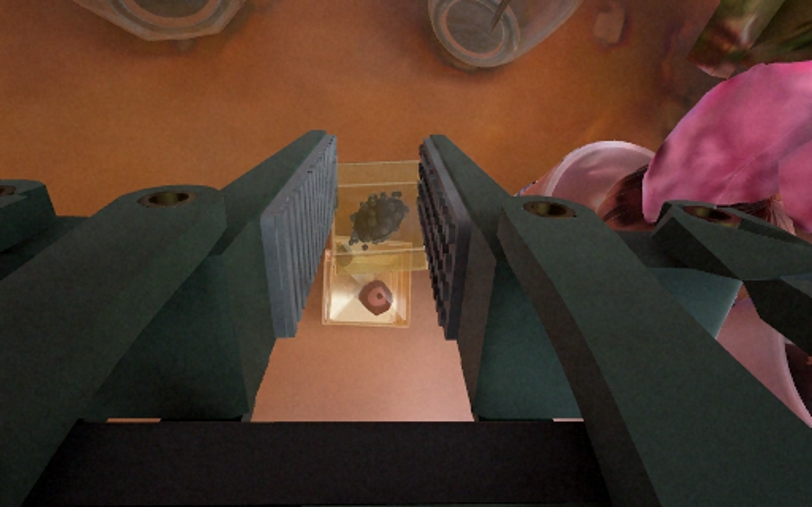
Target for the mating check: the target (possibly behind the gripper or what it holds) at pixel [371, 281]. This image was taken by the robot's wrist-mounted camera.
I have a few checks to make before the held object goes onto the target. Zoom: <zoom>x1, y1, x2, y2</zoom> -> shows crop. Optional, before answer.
<zoom>260, 110, 520, 370</zoom>
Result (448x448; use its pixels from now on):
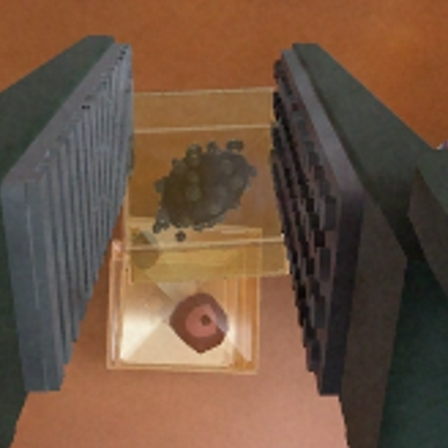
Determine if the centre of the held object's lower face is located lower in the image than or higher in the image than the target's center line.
higher
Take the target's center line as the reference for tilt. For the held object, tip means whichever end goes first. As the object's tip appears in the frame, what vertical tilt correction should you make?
Tip tilted up
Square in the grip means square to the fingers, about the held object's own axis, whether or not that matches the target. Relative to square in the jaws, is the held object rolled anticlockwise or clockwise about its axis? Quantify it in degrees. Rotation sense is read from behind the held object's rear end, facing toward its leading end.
5 deg anticlockwise
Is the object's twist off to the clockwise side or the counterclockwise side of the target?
counterclockwise
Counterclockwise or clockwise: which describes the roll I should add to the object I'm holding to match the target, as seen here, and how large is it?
Clockwise, 6°.
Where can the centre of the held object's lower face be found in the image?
(204, 201)
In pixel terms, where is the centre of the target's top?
(192, 294)
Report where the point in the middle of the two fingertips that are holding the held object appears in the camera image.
(202, 111)
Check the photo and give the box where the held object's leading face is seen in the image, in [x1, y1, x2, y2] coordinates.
[123, 124, 289, 286]
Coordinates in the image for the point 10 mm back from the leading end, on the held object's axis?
(203, 178)
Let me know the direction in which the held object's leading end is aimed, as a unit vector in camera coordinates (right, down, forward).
[-0.06, 0.34, 0.94]
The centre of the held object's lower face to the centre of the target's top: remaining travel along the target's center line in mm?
Hard to tell from nearly end-on: roughly 7 to 22 mm. A side view would settle it.
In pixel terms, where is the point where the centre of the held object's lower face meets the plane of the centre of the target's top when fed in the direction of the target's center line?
(189, 221)
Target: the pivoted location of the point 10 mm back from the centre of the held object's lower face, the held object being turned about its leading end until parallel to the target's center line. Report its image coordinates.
(214, 186)
